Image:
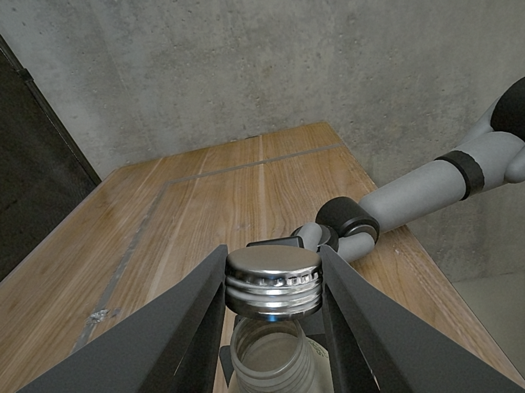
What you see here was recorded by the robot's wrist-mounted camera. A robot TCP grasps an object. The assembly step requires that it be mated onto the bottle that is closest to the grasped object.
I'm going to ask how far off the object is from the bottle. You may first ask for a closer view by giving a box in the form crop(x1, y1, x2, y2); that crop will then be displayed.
crop(190, 193, 390, 393)
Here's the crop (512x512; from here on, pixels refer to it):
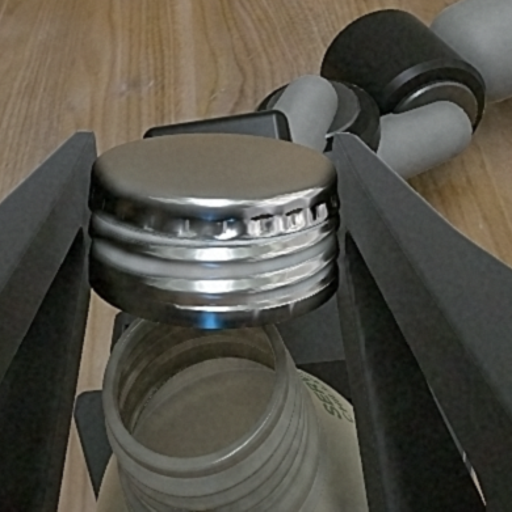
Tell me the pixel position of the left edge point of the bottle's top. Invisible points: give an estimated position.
(101, 405)
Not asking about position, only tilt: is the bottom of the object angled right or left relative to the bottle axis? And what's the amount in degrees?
left, 18°
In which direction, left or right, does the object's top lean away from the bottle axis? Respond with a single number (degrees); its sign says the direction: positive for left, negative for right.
-18
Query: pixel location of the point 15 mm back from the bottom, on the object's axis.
(213, 172)
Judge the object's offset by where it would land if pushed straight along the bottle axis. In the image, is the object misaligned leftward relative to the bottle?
No
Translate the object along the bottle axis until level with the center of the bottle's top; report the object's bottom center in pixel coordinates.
(243, 366)
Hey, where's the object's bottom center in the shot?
(212, 267)
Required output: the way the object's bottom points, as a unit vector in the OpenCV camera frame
[0.00, 1.00, 0.06]
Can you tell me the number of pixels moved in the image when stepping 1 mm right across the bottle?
5.8
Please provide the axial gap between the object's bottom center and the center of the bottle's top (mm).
25.8 mm
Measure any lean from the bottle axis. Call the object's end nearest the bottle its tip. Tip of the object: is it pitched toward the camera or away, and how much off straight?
Toward, 24°
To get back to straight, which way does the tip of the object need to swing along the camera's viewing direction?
Away from the camera
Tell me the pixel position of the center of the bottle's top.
(192, 369)
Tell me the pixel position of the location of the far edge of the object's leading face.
(179, 224)
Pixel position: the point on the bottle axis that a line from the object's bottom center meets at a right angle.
(157, 272)
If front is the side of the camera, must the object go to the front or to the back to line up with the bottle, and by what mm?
To the back, 3.0 mm.
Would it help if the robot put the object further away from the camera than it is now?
Yes
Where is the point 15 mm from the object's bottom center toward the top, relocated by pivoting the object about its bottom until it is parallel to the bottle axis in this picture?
(191, 198)
